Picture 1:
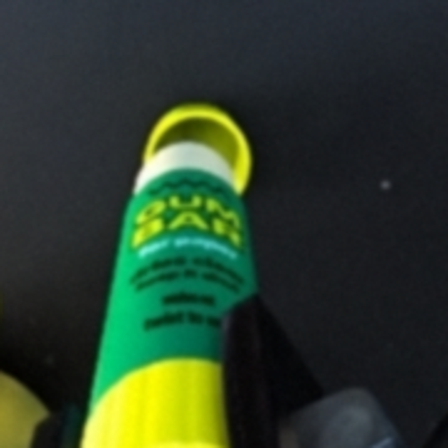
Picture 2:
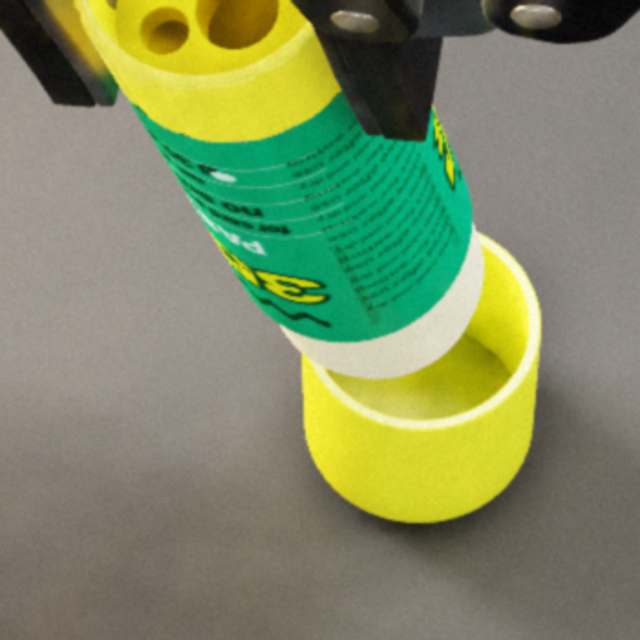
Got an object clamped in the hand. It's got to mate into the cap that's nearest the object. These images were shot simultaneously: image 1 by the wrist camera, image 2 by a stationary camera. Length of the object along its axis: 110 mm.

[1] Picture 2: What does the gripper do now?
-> Swing the object's rear end 9 degrees right and 10 degrees away from the camera, pivoting on its leading end. Shift the object 4.8 mm right and 0.8 mm away from the camera. Then slide it straight in.
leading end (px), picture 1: (186, 184)
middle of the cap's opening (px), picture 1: (197, 163)
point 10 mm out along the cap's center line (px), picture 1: (198, 169)
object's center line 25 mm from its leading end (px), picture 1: (186, 228)
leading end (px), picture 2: (382, 286)
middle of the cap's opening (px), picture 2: (420, 323)
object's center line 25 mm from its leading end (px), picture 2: (348, 221)
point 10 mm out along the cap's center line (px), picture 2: (421, 285)
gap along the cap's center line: 11.2 mm
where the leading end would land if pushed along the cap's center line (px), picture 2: (382, 328)
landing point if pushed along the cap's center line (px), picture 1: (186, 177)
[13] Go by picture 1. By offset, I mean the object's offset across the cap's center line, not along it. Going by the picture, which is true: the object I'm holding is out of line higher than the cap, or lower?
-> lower
